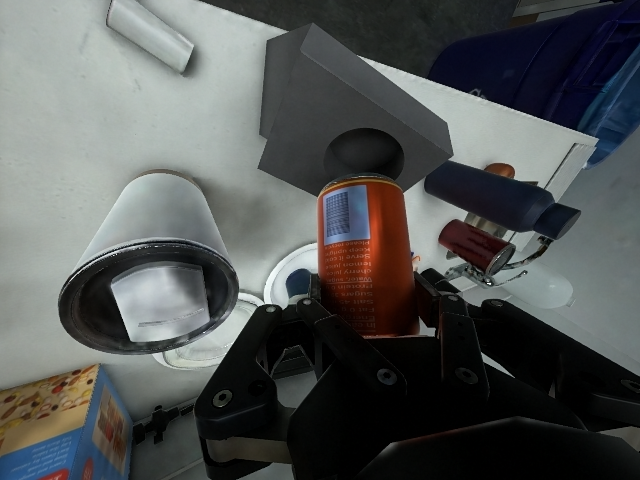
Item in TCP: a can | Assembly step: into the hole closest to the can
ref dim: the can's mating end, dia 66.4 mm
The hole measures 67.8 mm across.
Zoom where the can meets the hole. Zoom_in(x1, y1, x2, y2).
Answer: zoom_in(180, 0, 550, 370)
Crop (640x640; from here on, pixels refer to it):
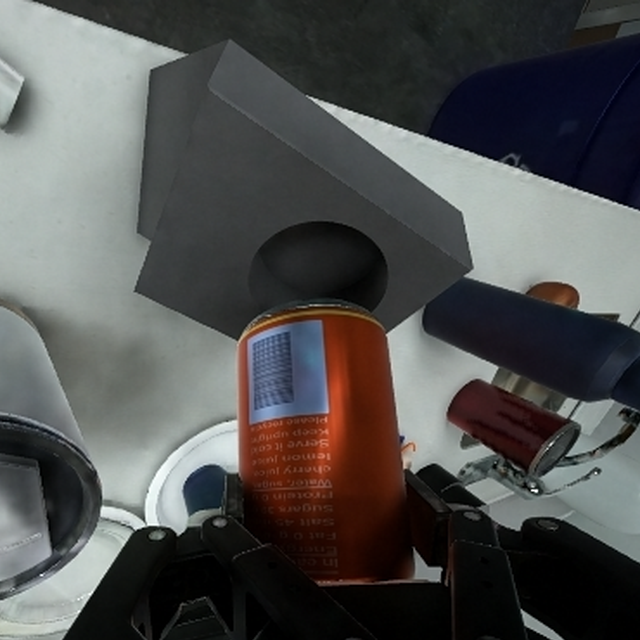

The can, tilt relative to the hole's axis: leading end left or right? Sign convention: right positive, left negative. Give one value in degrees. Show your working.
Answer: Leading end at [308, 327]
50 mm back along its center line: [314, 435]
If it were straight, that would be at [298, 421]
The difference has a component of 18.2 px right
At about 2.48 px/mm, that's 18.2 / 2.48 = 7.3 mm
Its tail end leans asin(7.3 / 50) = 8° that way, so its leading end points left
So: -8

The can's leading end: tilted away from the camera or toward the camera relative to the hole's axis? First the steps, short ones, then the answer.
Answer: If it were straight, the can would be seen about 46° from end-on
It's seen about 64° from end-on
Its tail end leans 64 - 46 = 18° away from the camera, so its leading end points toward the camera
So: toward

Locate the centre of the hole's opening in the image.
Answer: [315, 285]

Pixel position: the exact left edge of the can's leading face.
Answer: [248, 331]

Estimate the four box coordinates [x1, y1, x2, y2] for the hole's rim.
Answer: [247, 221, 388, 333]

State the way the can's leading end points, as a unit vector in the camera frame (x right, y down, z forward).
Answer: [-0.01, -0.97, 0.25]

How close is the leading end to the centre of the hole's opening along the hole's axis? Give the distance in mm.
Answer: 28.5 mm

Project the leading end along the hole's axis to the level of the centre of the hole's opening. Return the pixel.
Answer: [312, 285]
